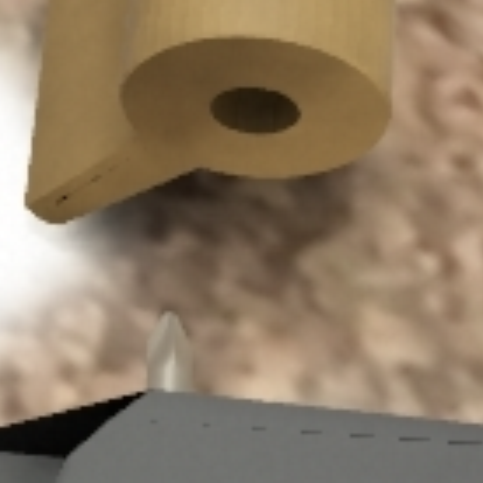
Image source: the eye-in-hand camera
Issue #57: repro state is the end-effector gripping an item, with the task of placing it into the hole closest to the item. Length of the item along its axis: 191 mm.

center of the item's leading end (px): [170, 314]
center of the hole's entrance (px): [255, 111]
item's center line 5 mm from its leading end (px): [170, 347]
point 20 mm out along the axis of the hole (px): [242, 267]
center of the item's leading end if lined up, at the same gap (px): [240, 297]
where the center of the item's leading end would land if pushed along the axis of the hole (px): [187, 131]

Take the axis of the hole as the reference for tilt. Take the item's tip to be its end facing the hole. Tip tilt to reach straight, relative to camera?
17° toward the camera.

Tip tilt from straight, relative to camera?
17° away from the camera.

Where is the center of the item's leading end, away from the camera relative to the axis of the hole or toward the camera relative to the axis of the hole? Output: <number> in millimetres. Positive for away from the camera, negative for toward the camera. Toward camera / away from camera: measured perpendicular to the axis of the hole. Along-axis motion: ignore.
6

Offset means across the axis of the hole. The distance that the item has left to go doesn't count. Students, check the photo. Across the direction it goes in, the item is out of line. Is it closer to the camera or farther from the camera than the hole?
Farther
